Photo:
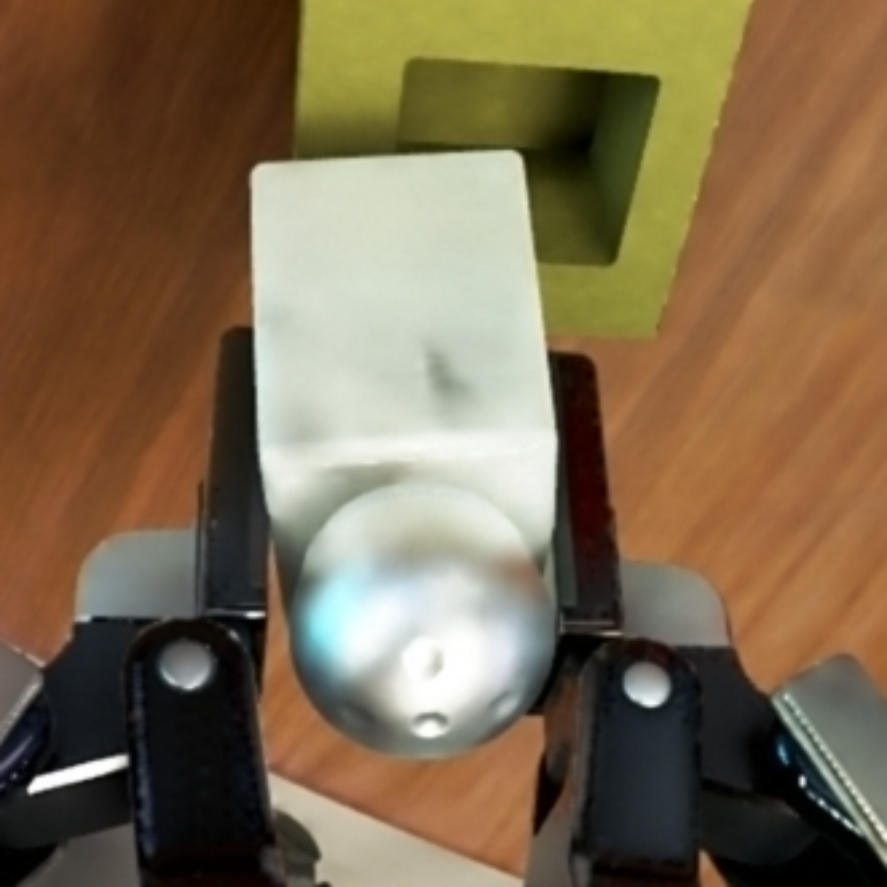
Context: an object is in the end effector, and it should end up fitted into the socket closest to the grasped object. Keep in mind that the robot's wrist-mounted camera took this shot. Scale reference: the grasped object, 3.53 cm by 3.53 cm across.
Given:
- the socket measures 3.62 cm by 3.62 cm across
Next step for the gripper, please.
Tilt the object's rear end 2° to the left and 11° further from the camera, pivoting on its leading end. Turn it 7° clockwise, as seen from its rear end. Shift the object 18.7 mm to the right and 1.7 mm nearer to the camera. Then guide it straight in.
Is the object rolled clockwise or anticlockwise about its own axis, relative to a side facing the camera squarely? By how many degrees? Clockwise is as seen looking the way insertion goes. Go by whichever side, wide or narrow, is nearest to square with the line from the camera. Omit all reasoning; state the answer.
Clockwise, 1°
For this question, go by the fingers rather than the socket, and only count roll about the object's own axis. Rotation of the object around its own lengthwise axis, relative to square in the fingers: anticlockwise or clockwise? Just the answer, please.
Anticlockwise
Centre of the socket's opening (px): (517, 169)
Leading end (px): (391, 269)
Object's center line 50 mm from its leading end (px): (411, 513)
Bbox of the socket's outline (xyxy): [383, 56, 663, 267]
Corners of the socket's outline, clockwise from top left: (404, 56), (663, 75), (615, 267), (383, 255)
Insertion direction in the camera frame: [-0.09, -0.67, 0.73]
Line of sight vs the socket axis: 38°
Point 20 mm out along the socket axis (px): (530, 260)
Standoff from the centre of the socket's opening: 17.8 mm
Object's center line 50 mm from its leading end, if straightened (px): (401, 573)
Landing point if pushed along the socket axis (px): (390, 188)
